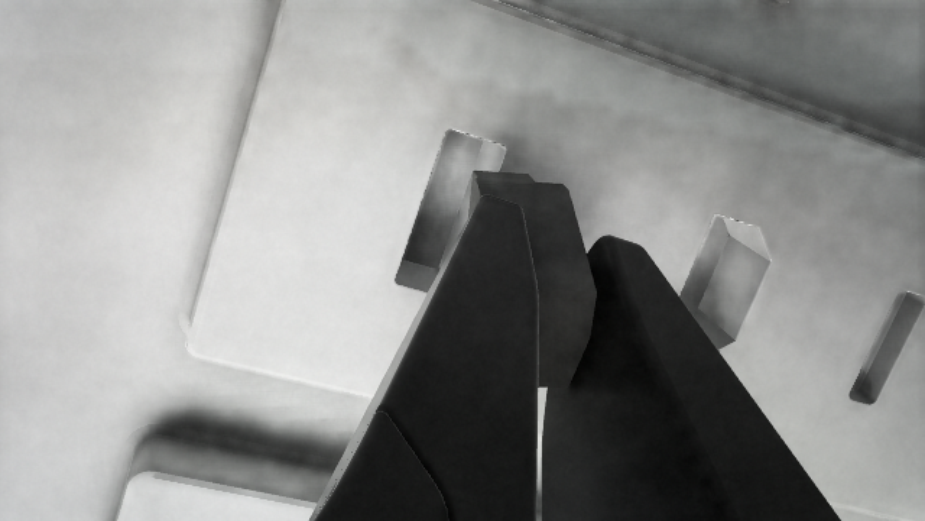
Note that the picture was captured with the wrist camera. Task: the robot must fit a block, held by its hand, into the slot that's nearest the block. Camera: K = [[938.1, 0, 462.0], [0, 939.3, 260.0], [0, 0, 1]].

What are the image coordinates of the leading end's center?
(492, 249)
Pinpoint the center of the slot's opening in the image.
(450, 216)
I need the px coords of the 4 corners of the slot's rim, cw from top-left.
(447, 127), (508, 147), (452, 299), (393, 283)
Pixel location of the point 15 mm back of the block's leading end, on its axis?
(518, 295)
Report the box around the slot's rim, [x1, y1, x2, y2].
[393, 127, 508, 299]
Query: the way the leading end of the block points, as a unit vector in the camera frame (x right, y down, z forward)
[-0.14, -0.33, 0.93]
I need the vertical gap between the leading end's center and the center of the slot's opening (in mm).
3.0
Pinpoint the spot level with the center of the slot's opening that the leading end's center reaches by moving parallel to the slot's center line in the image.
(487, 241)
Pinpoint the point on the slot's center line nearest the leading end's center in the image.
(454, 223)
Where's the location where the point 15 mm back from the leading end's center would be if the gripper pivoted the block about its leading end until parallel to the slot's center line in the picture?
(524, 294)
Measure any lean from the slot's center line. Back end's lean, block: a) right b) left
b
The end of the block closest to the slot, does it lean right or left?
It leans right.
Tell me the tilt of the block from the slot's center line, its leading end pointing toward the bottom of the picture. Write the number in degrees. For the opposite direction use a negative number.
-0.3
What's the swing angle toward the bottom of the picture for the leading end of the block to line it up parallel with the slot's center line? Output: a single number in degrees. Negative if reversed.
0.3
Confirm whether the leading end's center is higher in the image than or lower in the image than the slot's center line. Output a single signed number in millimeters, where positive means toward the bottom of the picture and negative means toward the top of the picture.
3.4
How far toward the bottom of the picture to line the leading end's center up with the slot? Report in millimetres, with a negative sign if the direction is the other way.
-3.4
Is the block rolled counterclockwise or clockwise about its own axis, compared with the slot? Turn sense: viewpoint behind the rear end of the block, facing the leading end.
Counterclockwise
